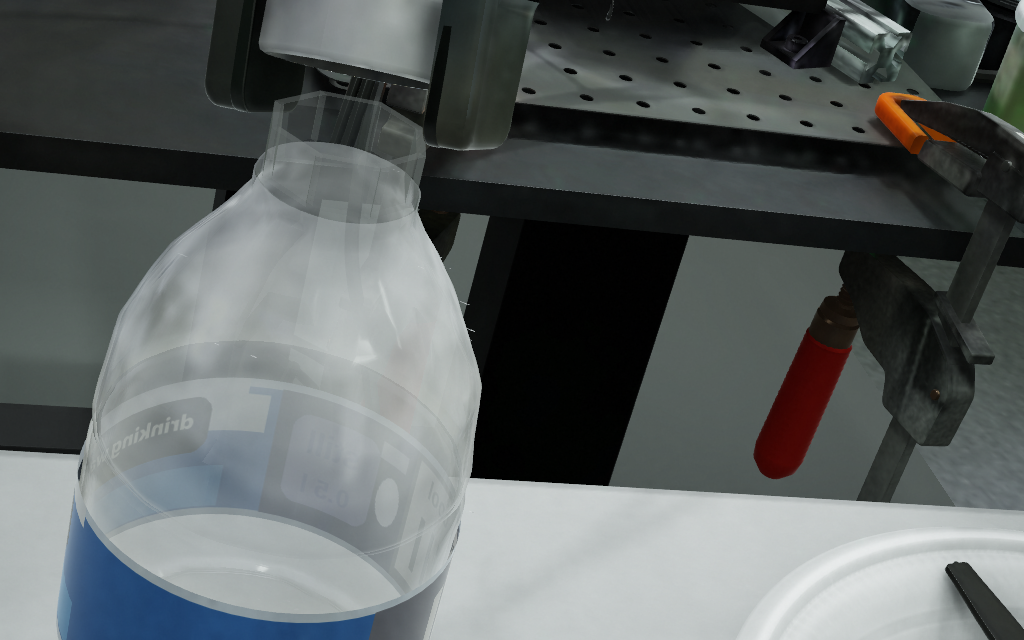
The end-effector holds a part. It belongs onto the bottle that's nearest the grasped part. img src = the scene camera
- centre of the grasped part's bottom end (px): [358, 72]
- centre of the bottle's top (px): [349, 128]
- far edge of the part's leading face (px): [358, 77]
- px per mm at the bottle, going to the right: 6.9
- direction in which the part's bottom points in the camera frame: [-0.20, 0.98, 0.06]
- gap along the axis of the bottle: 9 mm
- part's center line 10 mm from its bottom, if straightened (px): [372, 8]
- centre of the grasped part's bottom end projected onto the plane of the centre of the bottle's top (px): [346, 127]
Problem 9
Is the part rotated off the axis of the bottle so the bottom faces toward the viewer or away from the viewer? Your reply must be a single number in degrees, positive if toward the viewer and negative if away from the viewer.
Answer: 26.5
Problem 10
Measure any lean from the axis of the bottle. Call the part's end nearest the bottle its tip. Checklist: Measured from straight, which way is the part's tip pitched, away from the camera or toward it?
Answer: The tip is pitched 26.5° toward the camera.
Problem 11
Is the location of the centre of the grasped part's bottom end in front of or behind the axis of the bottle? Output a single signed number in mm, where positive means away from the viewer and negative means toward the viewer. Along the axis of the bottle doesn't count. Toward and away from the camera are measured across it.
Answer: 0
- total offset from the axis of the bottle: 0 mm
